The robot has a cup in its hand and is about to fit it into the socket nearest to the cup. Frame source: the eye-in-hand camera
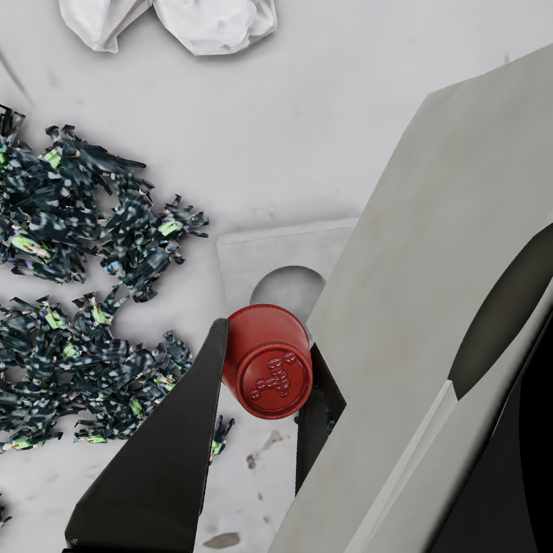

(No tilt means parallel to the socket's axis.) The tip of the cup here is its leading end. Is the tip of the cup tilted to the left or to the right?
The tip is tilted to the left.
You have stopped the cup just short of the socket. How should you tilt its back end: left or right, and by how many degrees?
Left, 6°
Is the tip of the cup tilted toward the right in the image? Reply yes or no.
no
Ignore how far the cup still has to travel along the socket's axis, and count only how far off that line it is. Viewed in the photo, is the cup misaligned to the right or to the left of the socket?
Left
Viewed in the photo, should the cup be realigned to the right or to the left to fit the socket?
Right
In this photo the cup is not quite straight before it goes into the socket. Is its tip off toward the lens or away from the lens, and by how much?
Away from the lens, 9°
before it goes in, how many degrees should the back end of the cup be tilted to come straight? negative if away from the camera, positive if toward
-9°
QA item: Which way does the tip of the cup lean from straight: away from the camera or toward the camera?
The tip leans 9° away from the camera.
